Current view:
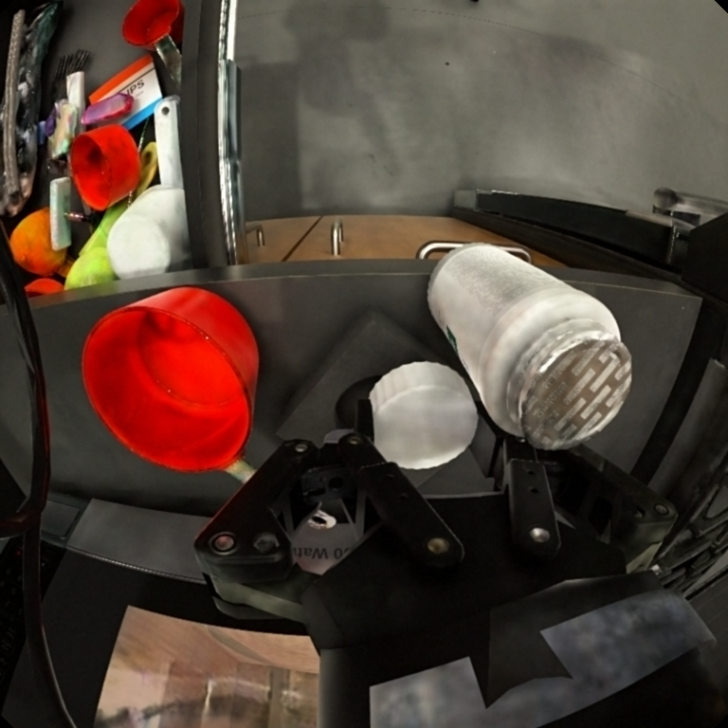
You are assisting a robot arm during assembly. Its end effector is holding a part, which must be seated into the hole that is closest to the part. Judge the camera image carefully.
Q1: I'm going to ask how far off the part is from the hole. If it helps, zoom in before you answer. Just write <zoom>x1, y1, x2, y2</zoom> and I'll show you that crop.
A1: <zoom>290, 250, 560, 520</zoom>
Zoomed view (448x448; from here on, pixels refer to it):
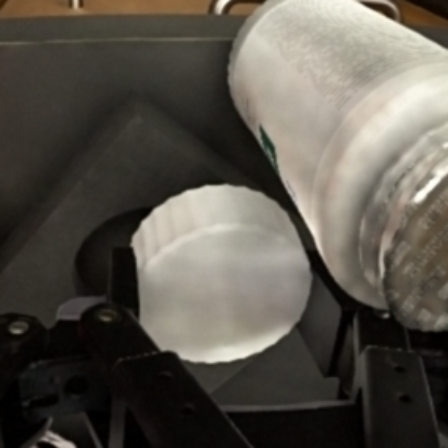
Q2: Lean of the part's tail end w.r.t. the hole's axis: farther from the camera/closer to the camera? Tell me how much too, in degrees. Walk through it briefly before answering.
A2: Leading end at (213, 259)
10 mm back along its center line: (219, 280)
If it were straight, that would be at (219, 280)
The difference has a component of 0.5 px farther from the camera
At about 2.71 px/mm, that's 0.5 / 2.71 = 0.2 mm
Its tail end leans asin(0.2 / 10) = 1° that way, so its leading end points closer to the camera
Final answer: 1 degree farther
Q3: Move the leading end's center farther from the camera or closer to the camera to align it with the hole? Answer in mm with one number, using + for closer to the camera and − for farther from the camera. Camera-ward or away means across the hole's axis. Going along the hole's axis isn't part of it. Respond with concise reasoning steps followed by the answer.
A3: Leading end at (213, 259), hole at (152, 275)
Gap along the axis ≈ 12.8 mm
Pushed straight in, it lands at (206, 235)
Its miss has a component of 27.9 px closer to the camera
Scale that way ≈ 2.51 px/mm
Offset = 27.9 / 2.51 = 11.1 mm
Final answer: -11.1
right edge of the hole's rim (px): (231, 258)
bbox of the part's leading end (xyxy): [127, 184, 297, 322]
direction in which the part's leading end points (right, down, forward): [-0.02, -0.50, 0.86]
